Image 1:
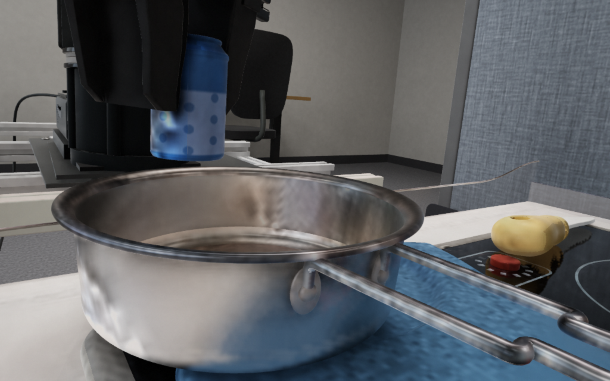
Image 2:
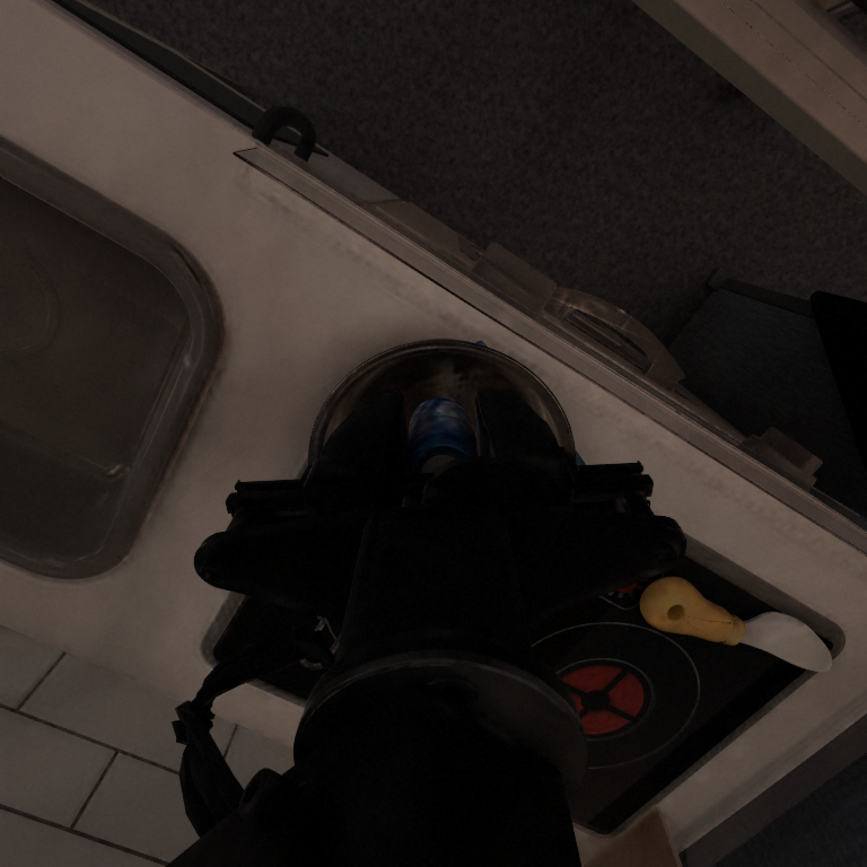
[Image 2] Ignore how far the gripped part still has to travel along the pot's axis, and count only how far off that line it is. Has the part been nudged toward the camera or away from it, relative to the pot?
Toward it
